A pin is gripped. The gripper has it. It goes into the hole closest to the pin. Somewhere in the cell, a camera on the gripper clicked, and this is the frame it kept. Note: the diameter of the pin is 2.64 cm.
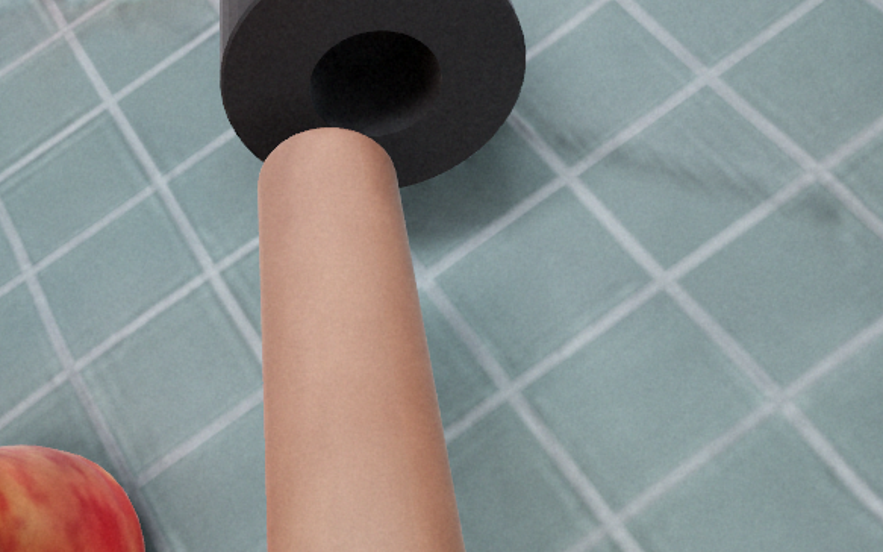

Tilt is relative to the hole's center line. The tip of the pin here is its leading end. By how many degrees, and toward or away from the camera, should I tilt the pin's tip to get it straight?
1.8 degrees, toward the camera.

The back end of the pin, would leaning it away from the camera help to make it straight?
Yes

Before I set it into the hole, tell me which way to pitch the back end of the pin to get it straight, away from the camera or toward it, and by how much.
Away from the camera by 1.8°

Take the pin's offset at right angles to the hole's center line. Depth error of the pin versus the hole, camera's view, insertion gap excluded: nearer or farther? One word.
nearer

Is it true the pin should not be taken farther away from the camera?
No

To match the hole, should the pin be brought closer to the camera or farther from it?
Farther

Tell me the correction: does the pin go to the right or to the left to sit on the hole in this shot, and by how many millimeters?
To the right, 12.6 millimeters
